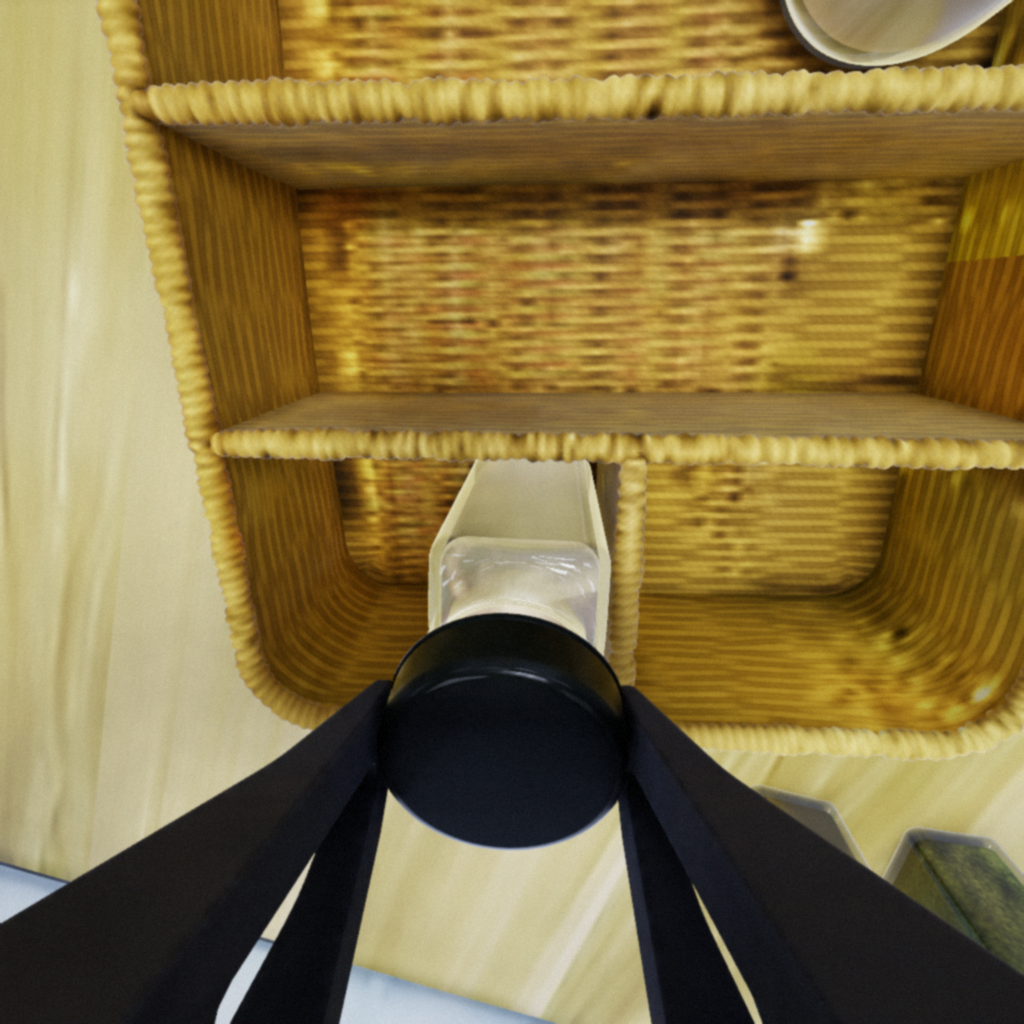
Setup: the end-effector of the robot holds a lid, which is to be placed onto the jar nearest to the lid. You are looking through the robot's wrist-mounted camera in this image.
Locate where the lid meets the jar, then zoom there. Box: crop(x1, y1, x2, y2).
crop(340, 550, 680, 890)
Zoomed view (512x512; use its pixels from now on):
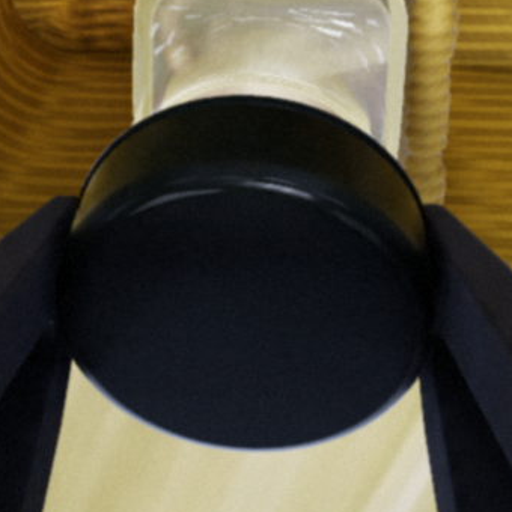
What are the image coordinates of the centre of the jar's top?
[257, 192]
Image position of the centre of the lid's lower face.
[250, 240]
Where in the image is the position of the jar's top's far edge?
[245, 303]
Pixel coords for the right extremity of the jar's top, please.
[397, 208]
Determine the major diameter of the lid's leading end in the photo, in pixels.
353 px
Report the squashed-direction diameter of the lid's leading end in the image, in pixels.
270 px
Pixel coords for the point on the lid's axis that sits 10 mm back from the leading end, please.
[244, 304]
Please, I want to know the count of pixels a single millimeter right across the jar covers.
7.5
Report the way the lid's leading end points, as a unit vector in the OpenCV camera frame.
[0.07, -0.41, 0.91]
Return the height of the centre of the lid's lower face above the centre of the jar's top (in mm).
9.6 mm
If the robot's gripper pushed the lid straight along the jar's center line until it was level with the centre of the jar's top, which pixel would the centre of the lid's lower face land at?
[256, 193]
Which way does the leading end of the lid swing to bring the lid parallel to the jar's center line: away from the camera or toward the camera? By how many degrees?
Away, 4.2 degrees
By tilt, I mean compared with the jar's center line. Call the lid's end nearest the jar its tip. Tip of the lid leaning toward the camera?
Yes
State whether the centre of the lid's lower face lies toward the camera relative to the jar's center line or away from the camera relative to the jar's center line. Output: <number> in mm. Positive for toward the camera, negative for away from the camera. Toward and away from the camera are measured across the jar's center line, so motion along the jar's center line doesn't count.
-0.2
